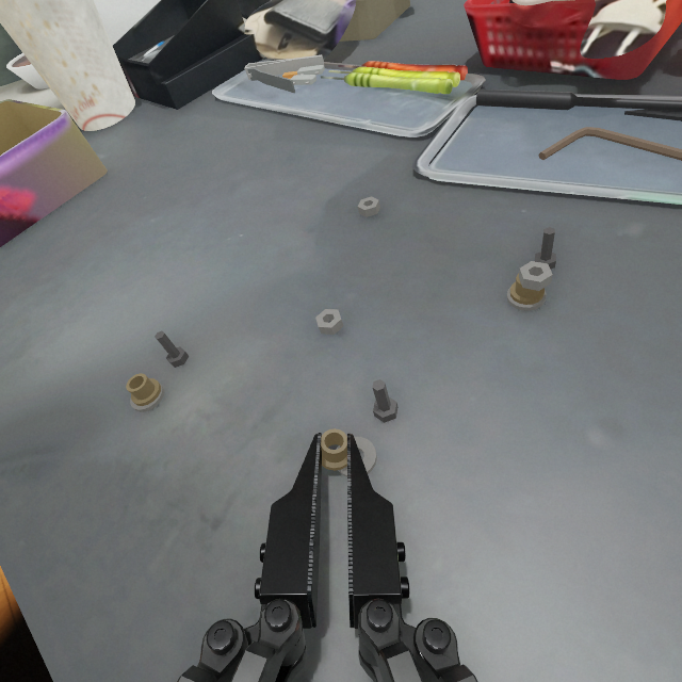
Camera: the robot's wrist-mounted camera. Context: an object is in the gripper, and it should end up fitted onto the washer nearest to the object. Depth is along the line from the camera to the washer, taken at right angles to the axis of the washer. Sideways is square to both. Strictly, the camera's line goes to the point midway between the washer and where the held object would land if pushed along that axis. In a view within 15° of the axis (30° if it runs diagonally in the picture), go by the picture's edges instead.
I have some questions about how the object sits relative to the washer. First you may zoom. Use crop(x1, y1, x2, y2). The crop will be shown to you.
crop(250, 380, 400, 530)
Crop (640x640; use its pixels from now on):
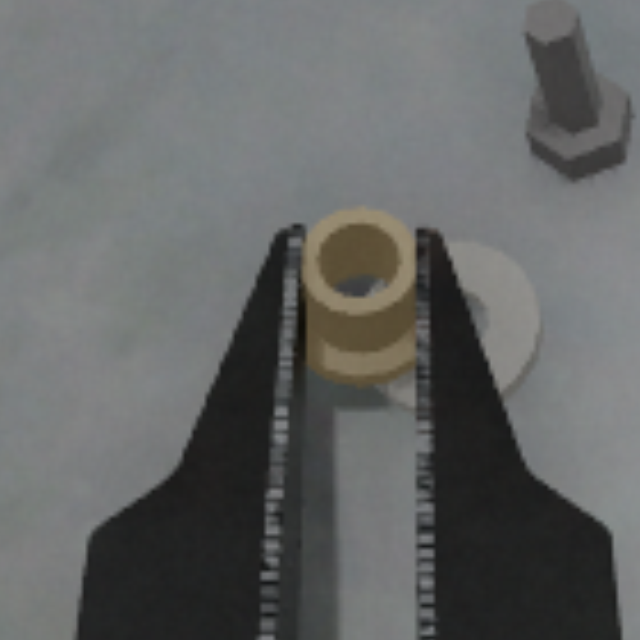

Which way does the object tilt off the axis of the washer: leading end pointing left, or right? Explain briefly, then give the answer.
Leading end at (363, 311)
10 mm back along its center line: (358, 253)
If it were straight, that would be at (335, 257)
The difference has a component of 22.5 px right
At about 12.16 px/mm, that's 22.5 / 12.16 = 1.9 mm
Its top leans asin(1.9 / 10) = 11° that way, so its leading end points left
Answer: Left

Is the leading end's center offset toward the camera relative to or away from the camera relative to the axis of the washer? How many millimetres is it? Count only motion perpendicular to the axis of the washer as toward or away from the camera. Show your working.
Leading end at (363, 311), washer at (448, 323)
Gap along the axis ≈ 2.0 mm
Pushed straight on, it lands at (368, 321)
Its miss has a component of 39.0 px away from the camera
Scale that way ≈ 10.37 px/mm
Offset = 39.0 / 10.37 = 3.8 mm
Answer: Away, 3.8 mm

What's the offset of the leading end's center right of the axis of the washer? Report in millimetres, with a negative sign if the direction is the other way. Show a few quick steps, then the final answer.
Leading end at (363, 311), washer at (448, 323)
Gap along the axis ≈ 2.0 mm
Pushed straight on, it lands at (368, 321)
Its miss has a component of 70.6 px left
Scale that way ≈ 11.57 px/mm
Offset = 70.6 / 11.57 = 6.1 mm
Answer: -6.1

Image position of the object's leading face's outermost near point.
(395, 380)

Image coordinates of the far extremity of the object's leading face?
(333, 245)

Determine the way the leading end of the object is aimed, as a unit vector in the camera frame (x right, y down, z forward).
[0.03, 0.66, 0.75]

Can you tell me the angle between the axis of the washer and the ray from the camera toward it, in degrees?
28 degrees

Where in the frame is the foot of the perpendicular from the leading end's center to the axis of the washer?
(443, 313)
